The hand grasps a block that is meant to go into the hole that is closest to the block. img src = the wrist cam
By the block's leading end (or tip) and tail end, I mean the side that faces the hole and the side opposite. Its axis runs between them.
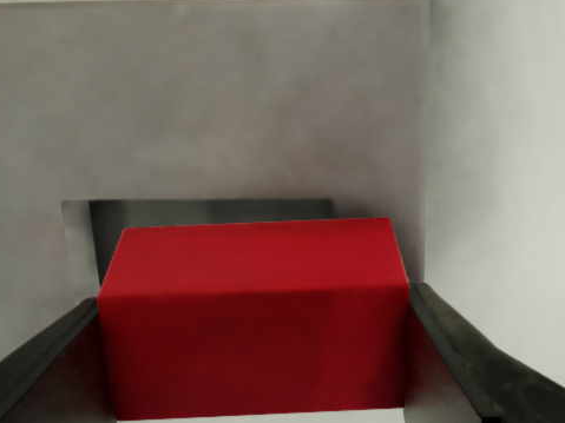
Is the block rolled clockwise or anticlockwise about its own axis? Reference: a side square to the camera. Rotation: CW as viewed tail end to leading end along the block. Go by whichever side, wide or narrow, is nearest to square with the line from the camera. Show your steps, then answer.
Across its leading end, its midline runs from (130, 284) to (389, 273)
Square to the camera, that would run from (129, 274) to (388, 282)
So it's rolled about 5° anticlockwise
Answer: Anticlockwise
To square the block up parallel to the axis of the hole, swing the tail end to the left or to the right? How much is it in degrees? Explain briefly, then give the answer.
Leading end at (260, 278)
20 mm back along its center line: (258, 337)
If it were straight, that would be at (247, 331)
The difference has a component of 12.4 px to the right
At about 5.85 px/mm, that's 12.4 / 5.85 = 2.1 mm
Its tail end leans asin(2.1 / 20) = 6° that way, so its leading end points to the left
Answer: Left, 6°
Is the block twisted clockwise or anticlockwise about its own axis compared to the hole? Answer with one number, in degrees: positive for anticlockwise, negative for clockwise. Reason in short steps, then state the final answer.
Across its leading end, its midline runs from (130, 284) to (389, 273)
Matched to the hole, that would run from (130, 284) to (389, 272)
So it's rolled about 0°
Answer: 0
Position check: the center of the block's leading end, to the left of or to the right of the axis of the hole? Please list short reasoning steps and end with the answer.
Leading end at (260, 278), hole at (200, 264)
Gap along the axis ≈ 4.0 mm
Pushed straight in, it lands at (262, 269)
Its miss has a component of 60.5 px to the right
Scale that way ≈ 5.05 px/mm
Offset = 60.5 / 5.05 = 12.0 mm
Answer: Right
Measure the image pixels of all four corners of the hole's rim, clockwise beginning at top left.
(60, 200), (333, 197), (335, 326), (78, 326)
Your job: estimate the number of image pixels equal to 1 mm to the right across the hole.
5.1
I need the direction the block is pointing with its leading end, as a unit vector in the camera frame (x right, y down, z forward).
[-0.04, -0.40, 0.92]
